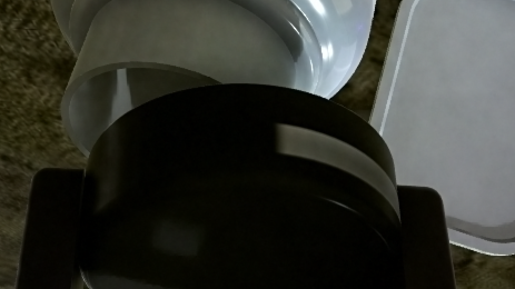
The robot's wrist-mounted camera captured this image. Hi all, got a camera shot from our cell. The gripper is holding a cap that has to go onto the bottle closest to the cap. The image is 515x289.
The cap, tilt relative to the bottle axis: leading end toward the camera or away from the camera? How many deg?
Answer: Away, 3°
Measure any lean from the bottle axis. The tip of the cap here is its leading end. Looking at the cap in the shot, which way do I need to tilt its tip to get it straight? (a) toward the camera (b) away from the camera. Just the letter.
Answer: a
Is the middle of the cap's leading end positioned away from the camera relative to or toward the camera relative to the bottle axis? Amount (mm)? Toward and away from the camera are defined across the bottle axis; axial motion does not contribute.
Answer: Toward, 7.5 mm
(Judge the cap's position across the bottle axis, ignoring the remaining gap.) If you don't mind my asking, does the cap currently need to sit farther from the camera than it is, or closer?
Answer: farther
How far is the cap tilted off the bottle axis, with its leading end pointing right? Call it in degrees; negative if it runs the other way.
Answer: -11
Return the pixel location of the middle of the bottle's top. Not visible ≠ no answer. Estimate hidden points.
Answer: x=169, y=135
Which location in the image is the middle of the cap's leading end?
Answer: x=240, y=178
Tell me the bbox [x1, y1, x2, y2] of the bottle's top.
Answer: [60, 61, 277, 199]
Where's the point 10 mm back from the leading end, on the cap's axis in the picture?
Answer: x=240, y=244
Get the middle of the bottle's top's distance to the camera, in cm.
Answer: 15.2 cm
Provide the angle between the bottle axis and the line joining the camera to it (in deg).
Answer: 55°
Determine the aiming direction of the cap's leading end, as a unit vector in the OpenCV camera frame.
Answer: [0.00, -0.78, 0.63]
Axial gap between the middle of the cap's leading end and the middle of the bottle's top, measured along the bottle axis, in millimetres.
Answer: 8.7 mm
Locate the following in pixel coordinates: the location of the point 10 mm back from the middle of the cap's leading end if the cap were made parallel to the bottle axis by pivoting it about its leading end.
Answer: x=224, y=243
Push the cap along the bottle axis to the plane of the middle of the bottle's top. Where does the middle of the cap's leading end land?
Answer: x=253, y=125
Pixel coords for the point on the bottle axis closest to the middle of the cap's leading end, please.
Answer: x=153, y=186
